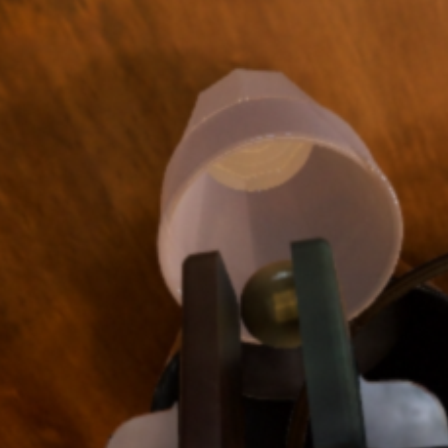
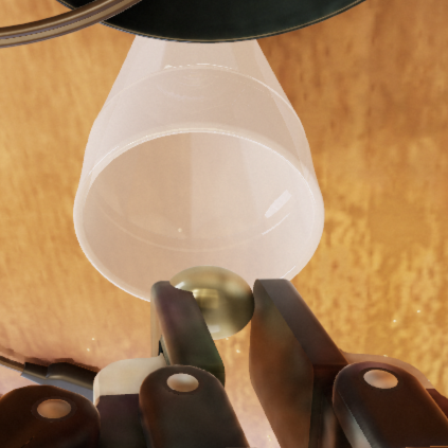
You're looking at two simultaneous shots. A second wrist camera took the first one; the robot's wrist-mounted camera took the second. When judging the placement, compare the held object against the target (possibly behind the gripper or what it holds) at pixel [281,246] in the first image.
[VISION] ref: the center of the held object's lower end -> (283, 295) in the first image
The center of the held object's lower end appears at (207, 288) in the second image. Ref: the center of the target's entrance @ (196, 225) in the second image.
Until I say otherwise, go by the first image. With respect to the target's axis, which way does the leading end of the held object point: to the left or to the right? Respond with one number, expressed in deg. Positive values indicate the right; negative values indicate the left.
-1

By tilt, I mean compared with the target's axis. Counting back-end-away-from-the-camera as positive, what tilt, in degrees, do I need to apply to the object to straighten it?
4 degrees

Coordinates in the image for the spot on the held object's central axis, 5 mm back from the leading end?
(287, 309)

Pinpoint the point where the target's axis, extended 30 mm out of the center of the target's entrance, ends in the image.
(304, 337)

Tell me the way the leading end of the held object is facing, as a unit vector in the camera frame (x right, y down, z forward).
[-0.10, -0.38, 0.92]

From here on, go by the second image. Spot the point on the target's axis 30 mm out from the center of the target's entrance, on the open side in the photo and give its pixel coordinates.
(198, 339)

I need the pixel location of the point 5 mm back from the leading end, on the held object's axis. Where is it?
(207, 309)

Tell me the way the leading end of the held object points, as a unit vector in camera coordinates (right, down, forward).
[0.13, -0.66, 0.74]

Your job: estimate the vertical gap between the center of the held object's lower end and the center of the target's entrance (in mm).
17.0

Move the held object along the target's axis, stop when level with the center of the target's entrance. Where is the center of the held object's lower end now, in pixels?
(206, 227)

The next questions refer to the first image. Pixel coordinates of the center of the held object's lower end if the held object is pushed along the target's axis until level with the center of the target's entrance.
(272, 247)
